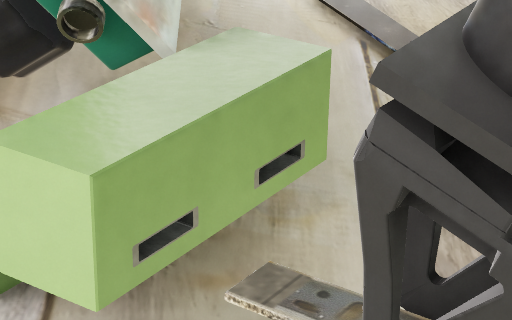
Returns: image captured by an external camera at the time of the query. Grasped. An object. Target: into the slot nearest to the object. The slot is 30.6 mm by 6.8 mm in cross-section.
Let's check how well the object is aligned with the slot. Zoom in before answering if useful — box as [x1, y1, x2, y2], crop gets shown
[110, 30, 400, 320]
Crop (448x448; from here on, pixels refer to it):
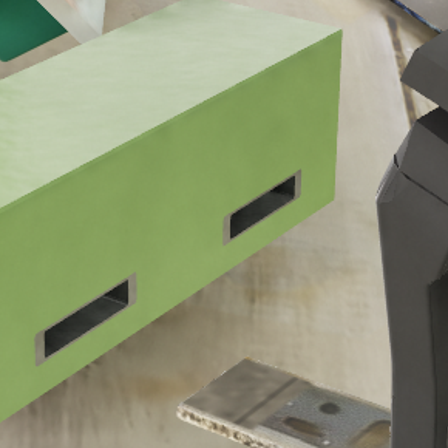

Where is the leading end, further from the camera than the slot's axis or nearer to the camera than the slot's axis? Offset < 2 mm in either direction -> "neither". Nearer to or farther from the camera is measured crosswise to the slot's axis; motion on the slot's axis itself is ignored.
further

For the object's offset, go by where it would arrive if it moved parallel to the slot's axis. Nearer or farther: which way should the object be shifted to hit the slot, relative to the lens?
Nearer

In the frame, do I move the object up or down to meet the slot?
up

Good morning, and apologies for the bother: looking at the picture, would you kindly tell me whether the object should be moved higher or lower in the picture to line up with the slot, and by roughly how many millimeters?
Higher, by 4.8 mm
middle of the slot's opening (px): [87, 318]
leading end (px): [212, 386]
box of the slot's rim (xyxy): [43, 279, 128, 359]
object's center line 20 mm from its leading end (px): [290, 415]
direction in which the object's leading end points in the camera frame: [-0.83, -0.26, 0.49]
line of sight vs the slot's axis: 57°
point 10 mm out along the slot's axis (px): [123, 330]

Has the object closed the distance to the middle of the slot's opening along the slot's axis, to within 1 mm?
no
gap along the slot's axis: 33.1 mm
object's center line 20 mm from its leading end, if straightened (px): [290, 414]
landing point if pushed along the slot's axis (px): [91, 342]
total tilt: 1°
